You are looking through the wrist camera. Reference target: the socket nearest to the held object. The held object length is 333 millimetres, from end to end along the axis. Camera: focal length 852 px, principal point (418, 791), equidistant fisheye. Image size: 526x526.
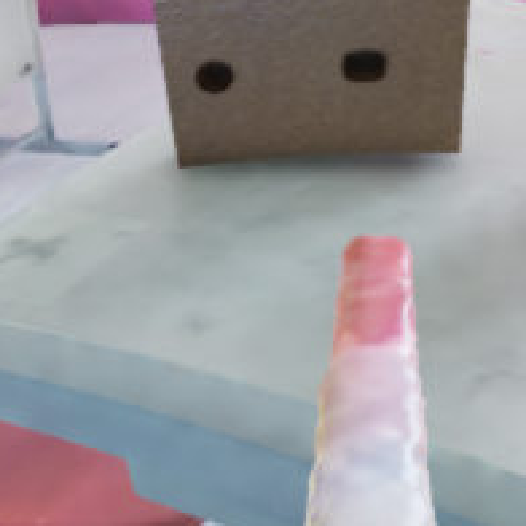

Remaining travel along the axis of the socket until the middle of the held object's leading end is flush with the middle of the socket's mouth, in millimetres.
Can't tell exactly from this far: roughly 166 to 209 mm. A closer look would settle it.
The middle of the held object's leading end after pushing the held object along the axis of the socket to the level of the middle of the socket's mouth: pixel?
(363, 66)
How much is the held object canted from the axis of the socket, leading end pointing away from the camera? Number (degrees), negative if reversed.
7
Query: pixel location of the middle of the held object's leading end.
(377, 259)
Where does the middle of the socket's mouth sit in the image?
(363, 66)
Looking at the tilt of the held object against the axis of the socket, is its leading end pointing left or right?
Right
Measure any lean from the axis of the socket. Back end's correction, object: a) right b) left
a
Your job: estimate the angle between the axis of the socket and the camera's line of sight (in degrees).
18°
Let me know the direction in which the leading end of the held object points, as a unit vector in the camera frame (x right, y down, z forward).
[-0.02, -0.87, 0.50]
